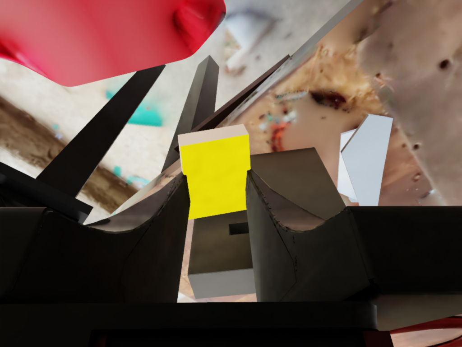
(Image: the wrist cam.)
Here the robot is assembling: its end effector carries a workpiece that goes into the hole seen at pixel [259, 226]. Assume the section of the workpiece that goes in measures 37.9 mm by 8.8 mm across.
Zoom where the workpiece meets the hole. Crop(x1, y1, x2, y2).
crop(80, 80, 290, 290)
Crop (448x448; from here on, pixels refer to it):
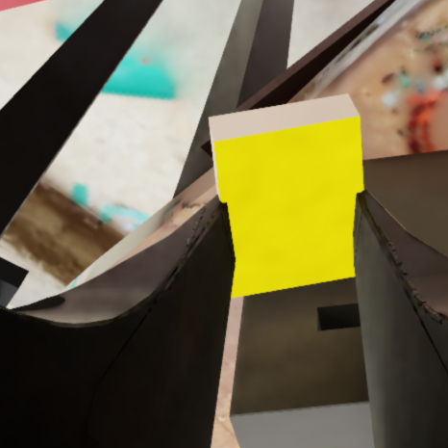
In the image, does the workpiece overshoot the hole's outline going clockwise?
No.
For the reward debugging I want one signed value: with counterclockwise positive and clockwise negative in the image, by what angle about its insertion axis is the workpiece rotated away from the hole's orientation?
13.3°
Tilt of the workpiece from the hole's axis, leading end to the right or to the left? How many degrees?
9.4° left
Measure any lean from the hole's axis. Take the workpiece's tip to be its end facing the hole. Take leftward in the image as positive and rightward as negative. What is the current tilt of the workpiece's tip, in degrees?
9.4°
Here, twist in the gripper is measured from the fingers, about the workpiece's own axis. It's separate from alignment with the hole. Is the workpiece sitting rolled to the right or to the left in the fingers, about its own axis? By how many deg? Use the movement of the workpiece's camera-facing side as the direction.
14.1° right
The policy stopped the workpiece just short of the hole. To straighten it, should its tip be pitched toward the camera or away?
Its tip should be pitched toward the camera.
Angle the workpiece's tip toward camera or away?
toward
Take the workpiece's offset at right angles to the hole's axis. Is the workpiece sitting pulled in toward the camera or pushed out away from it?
Pulled in toward the camera, 2 mm.
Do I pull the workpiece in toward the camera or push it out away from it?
Push it out away from the camera, 2 mm.
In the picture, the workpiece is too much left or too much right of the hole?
Too much left
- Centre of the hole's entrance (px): [382, 312]
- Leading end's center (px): [297, 273]
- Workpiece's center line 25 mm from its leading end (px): [299, 206]
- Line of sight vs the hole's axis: 44.6°
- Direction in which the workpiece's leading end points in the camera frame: [-0.05, 0.74, 0.67]
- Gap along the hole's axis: 21 mm
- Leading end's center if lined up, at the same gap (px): [376, 257]
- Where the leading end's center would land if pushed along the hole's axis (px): [308, 327]
